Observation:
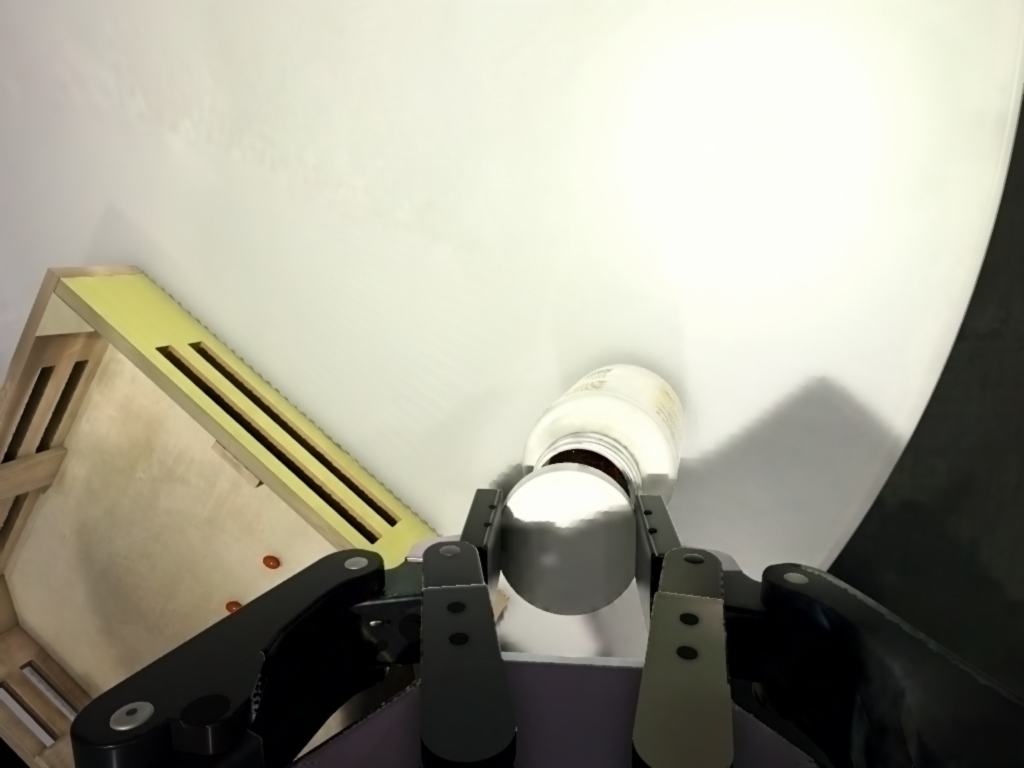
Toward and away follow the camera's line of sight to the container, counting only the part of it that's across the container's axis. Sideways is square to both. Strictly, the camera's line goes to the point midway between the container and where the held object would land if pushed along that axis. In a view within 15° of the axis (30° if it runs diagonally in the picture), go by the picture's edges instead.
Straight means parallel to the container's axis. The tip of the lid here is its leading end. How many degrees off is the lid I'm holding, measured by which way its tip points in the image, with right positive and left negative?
-7°
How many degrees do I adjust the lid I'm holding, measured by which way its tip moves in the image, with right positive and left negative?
7°
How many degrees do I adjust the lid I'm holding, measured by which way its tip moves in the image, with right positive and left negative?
7°
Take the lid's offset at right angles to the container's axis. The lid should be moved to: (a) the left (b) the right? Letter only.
a
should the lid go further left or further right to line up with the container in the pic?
further left
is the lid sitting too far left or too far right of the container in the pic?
too far right
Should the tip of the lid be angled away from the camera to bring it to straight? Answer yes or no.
no
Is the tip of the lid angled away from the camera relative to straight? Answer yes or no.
yes
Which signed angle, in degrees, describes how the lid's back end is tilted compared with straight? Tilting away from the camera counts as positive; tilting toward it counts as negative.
-15°
